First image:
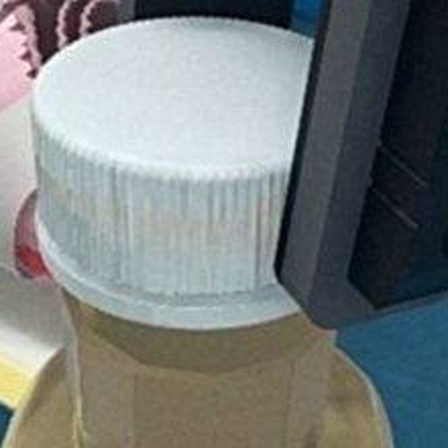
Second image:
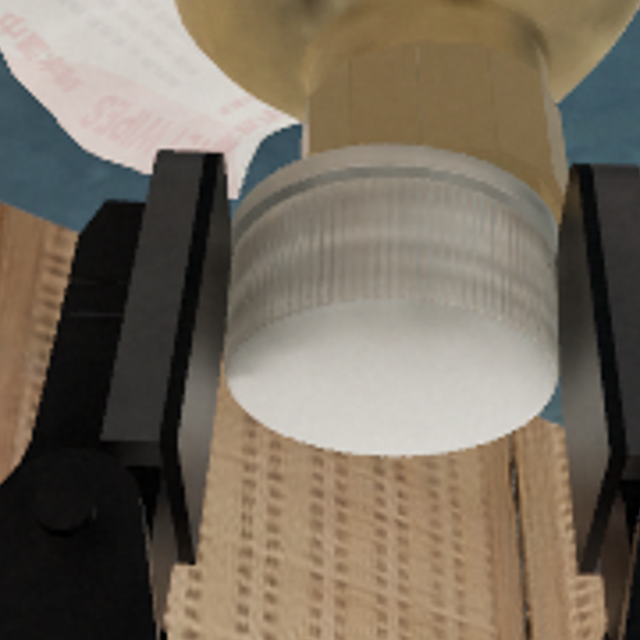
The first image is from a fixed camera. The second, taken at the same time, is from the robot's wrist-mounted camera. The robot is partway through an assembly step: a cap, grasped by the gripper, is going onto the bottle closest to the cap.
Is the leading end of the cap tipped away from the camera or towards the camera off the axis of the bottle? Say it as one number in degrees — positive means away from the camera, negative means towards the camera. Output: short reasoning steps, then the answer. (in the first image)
If it were straight, the cap would be seen about 51° from end-on
It's seen about 54° from end-on
Its tail end leans 54 - 51 = 3° away from the camera, so its leading end points towards the camera
Answer: -3

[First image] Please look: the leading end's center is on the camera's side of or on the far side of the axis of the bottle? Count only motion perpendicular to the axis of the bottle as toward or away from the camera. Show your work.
The first image: leading end at (203, 220), bottle at (205, 276)
The second image: leading end at (393, 243), bottle at (436, 227)
Let g be the gap along the axis, d the offset away from the first image's camera, and s the offset to the right in the first image
s ≈ -0.5 mm
In the first image it looks 6.5 mm out along the axis: 0.74 g + 0.67 d = 6.5
In the second image it looks 1.5 mm out along the axis: 0.83 g - 0.3 d - 0.48 s = 1.5
Solving: g = 3.6 mm, d = 5.7 mm
Answer: Far side
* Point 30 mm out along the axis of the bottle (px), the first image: (215, 45)
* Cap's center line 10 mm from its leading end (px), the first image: (204, 148)
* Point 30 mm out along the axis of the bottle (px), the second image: (452, 460)
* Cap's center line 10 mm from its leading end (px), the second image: (392, 317)
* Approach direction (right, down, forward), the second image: [-0.04, -0.80, 0.59]
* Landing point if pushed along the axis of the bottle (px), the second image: (392, 217)
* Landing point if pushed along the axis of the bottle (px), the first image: (202, 244)

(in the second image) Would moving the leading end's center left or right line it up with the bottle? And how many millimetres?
Right, 5.1 mm
